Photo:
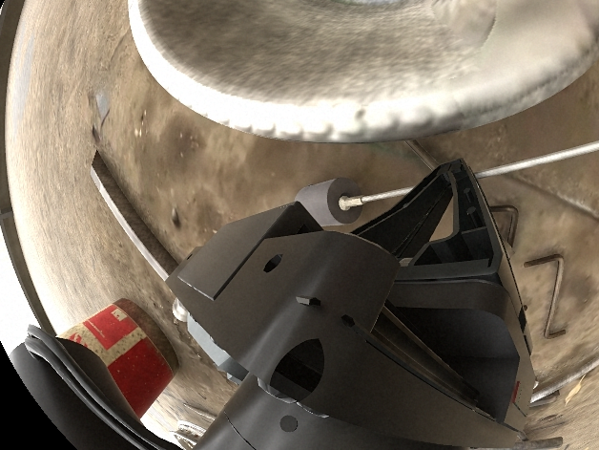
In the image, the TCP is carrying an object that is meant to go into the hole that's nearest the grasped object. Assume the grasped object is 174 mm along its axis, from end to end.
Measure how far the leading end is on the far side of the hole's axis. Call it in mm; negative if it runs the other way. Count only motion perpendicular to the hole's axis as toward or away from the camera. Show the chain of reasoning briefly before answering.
Leading end at (342, 203), hole at (346, 200)
Gap along the axis ≈ 1.7 mm
Pushed straight in, it lands at (341, 203)
Its miss has a component of 5.3 px toward the camera
Scale that way ≈ 1.22 px/mm
Offset = 5.3 / 1.22 = 4.3 mm
=> -4.3
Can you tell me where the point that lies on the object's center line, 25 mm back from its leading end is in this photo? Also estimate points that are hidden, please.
(371, 197)
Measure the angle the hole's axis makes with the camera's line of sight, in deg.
41
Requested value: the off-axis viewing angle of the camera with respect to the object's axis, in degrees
40
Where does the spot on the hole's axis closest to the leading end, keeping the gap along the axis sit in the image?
(347, 200)
